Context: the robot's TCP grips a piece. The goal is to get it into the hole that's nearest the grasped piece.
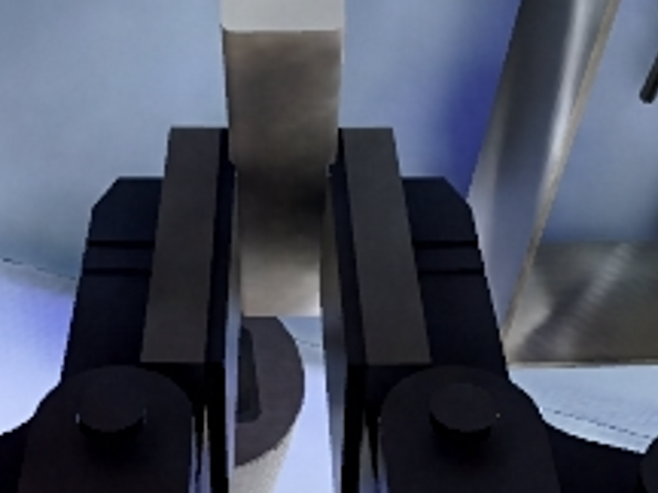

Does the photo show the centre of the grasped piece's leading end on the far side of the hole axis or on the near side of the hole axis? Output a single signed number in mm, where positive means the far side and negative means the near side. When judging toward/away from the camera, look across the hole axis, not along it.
3

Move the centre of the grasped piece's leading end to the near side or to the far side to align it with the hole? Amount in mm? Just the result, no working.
3 mm to the near side
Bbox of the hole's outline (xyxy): [158, 334, 251, 418]
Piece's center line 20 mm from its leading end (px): [282, 192]

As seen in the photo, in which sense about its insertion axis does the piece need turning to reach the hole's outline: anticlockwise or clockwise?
anticlockwise

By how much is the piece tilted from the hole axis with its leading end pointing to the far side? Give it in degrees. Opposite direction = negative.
2

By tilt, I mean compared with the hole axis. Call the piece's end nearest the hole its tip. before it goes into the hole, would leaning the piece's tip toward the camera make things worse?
no
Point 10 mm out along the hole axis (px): [209, 344]
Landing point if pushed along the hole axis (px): [260, 363]
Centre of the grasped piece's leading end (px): [282, 277]
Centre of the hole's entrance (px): [204, 376]
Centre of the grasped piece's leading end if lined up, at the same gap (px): [218, 290]
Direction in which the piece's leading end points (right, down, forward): [0.01, 0.43, 0.90]
